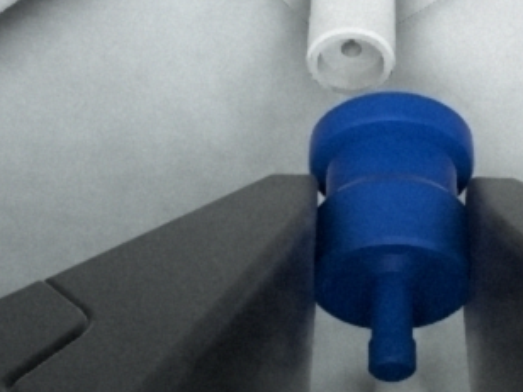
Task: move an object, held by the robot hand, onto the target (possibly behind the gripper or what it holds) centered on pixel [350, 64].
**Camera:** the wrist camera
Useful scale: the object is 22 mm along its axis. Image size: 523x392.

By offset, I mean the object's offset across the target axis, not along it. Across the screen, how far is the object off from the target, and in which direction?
3.8 mm to the right

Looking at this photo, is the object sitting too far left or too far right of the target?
It's sitting too far right.

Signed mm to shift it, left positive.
3.8 mm

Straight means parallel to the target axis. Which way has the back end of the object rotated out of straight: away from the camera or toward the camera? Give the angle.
Away from the camera, 6°

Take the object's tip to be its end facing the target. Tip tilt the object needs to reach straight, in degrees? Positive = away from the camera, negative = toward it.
+6°

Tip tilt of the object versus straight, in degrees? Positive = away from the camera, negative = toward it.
-6°

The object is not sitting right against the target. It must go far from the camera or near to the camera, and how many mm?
Near to the camera, by 2.4 mm.

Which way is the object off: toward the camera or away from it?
Away from the camera, 2.4 mm.

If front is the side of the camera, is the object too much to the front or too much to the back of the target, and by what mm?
Too much to the back, 2.4 mm.
